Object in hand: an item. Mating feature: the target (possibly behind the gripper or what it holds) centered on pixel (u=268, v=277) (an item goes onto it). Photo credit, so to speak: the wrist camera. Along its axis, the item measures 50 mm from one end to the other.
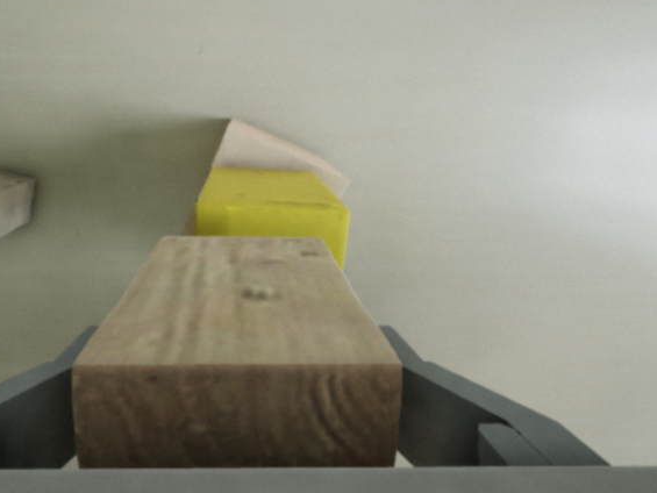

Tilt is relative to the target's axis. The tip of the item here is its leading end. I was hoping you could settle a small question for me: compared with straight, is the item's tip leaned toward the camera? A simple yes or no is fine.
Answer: No
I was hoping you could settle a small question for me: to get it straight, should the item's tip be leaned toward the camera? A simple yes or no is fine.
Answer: Yes
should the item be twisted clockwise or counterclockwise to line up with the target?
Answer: clockwise
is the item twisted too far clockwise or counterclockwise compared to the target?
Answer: counterclockwise
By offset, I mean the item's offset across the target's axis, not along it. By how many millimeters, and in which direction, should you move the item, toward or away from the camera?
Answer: 3.5 mm away from the camera
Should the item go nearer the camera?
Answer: No
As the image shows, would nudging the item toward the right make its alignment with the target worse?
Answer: No
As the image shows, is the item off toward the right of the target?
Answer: No
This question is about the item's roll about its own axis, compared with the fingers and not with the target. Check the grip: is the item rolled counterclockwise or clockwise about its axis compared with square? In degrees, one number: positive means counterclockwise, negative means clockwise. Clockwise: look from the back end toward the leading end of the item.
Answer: 0
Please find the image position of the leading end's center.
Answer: (241, 308)
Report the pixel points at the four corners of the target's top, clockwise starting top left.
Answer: (194, 203), (352, 210), (335, 343), (192, 338)
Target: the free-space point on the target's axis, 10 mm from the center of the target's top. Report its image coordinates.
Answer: (270, 293)
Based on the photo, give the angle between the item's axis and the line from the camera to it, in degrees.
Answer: 34°
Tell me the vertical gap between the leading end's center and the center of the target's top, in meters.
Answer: 0.0215 m
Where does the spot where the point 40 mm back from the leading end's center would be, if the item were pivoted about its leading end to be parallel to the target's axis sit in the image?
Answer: (239, 452)
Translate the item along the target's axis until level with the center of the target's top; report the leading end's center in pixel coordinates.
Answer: (242, 271)
